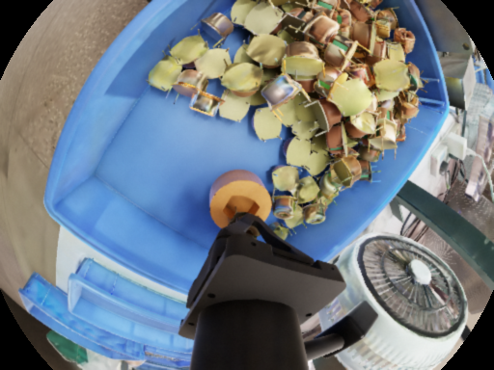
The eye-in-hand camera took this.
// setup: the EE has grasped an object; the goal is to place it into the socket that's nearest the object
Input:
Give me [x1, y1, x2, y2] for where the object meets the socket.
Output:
[190, 150, 290, 250]
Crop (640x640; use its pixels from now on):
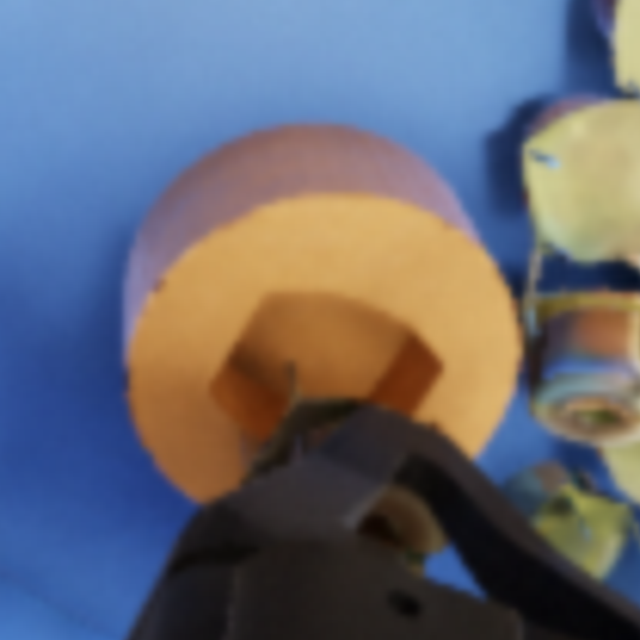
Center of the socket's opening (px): (327, 379)
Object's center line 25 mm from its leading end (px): (364, 526)
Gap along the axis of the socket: 2.0 mm
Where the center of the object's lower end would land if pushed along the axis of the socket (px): (338, 422)

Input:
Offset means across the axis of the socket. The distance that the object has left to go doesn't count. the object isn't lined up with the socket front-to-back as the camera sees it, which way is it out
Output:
back, away from the camera

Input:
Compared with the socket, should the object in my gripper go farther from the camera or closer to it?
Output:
It should go closer to the camera.
